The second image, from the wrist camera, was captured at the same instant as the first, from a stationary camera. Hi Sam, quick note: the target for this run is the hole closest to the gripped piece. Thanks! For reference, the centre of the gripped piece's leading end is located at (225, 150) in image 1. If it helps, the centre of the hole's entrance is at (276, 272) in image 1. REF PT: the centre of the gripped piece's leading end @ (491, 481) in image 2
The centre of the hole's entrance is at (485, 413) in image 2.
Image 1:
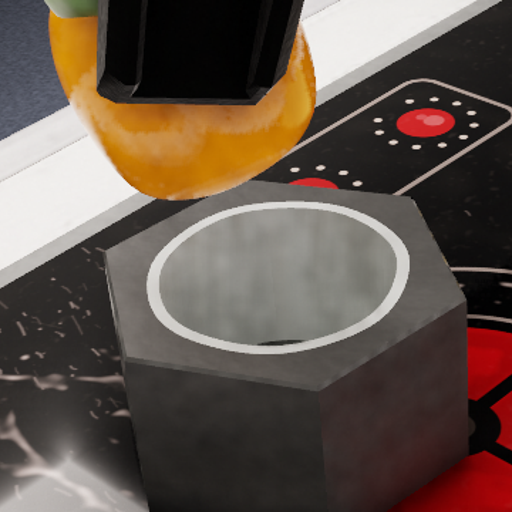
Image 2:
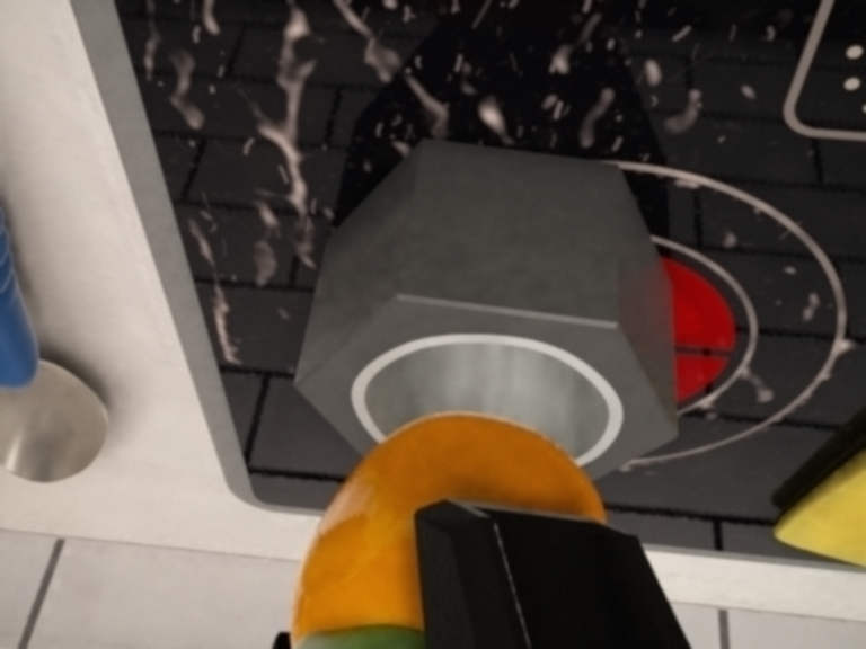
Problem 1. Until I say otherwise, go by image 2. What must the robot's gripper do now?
Swing the gripped piece's rear end 11° right and 11° away from the camera, pivoting on its leading end. Move the gripped piece 2 mm left and 11 mm away from the camera. Then push it straight in.
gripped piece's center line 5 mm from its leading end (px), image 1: (214, 125)
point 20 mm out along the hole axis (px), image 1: (266, 167)
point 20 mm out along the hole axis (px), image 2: (474, 526)
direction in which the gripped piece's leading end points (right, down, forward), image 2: [0.30, -0.63, 0.72]
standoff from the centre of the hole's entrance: 18 mm
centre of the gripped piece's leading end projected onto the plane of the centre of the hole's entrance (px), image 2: (500, 375)
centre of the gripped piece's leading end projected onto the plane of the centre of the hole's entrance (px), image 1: (236, 244)
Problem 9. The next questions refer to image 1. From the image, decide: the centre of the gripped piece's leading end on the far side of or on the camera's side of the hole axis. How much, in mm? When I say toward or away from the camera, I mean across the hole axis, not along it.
far side, 10 mm
